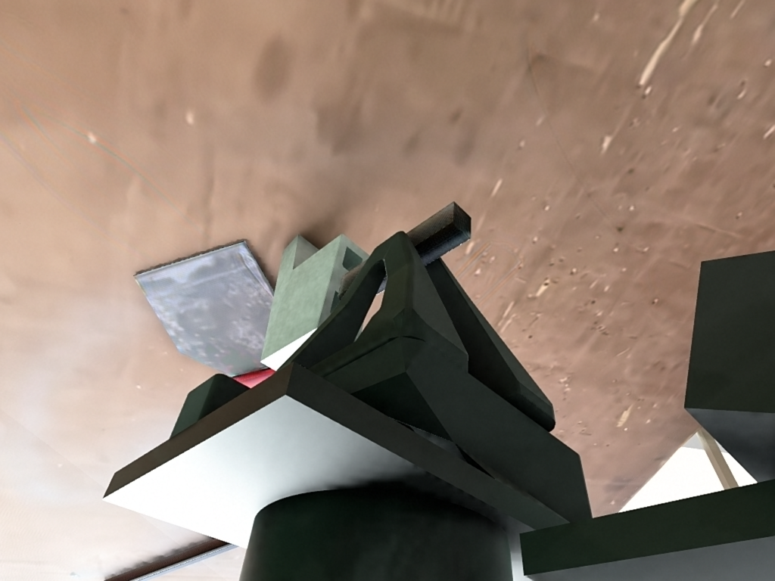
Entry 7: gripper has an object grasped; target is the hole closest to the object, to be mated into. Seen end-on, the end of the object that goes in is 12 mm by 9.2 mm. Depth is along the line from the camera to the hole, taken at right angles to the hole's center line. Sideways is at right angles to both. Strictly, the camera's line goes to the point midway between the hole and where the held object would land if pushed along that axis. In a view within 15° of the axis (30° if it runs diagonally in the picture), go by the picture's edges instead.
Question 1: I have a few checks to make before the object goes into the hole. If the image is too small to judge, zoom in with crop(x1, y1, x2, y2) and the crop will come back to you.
crop(270, 240, 370, 340)
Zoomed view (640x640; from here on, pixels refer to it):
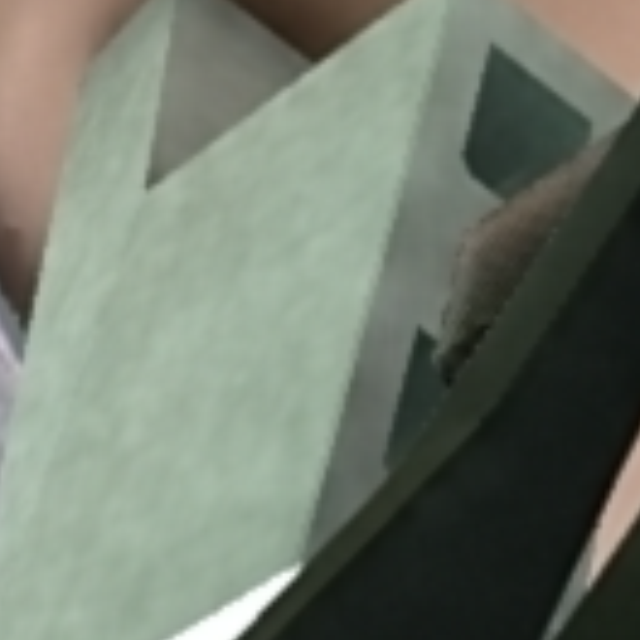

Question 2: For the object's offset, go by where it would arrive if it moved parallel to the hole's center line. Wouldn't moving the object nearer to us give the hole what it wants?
No

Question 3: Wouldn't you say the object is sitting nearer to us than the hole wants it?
Yes

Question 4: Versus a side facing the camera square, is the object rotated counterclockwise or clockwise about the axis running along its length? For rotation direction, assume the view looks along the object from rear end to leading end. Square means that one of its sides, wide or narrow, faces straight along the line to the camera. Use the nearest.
counterclockwise

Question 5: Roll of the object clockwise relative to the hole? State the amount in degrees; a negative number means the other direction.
-1

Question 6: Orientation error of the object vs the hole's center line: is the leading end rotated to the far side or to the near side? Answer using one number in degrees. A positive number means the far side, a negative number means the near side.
1
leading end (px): [502, 339]
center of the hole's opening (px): [457, 439]
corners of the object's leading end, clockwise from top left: [463, 230], [571, 308], [541, 450], [428, 372]
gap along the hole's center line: 11 mm
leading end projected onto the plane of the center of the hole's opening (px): [389, 410]
